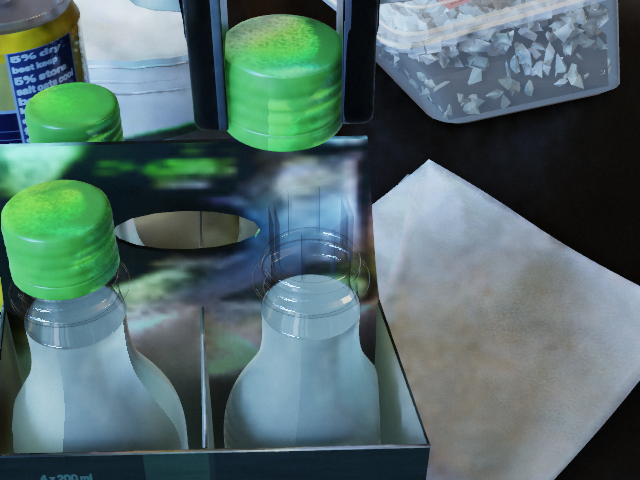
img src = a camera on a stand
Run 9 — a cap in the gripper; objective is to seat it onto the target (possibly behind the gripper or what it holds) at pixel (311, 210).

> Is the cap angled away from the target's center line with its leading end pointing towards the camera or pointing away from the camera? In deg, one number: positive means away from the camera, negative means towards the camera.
3

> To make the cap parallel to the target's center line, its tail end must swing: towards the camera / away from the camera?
Away

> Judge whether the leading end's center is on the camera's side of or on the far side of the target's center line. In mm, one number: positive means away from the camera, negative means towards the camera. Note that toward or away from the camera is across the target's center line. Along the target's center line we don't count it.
-10.1

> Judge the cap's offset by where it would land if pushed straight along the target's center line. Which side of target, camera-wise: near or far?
Near.

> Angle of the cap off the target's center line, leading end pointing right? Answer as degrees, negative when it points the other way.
-1
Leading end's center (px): (282, 116)
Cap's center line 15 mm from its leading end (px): (283, 53)
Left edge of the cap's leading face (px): (220, 115)
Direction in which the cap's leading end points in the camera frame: [-0.03, 0.76, 0.65]
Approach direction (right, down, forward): [-0.01, 0.79, 0.61]
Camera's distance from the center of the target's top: 23.9 cm
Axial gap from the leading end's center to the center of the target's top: 31.8 mm
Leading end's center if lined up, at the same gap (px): (311, 92)
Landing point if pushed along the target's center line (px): (284, 236)
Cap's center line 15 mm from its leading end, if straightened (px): (281, 52)
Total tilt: 3°
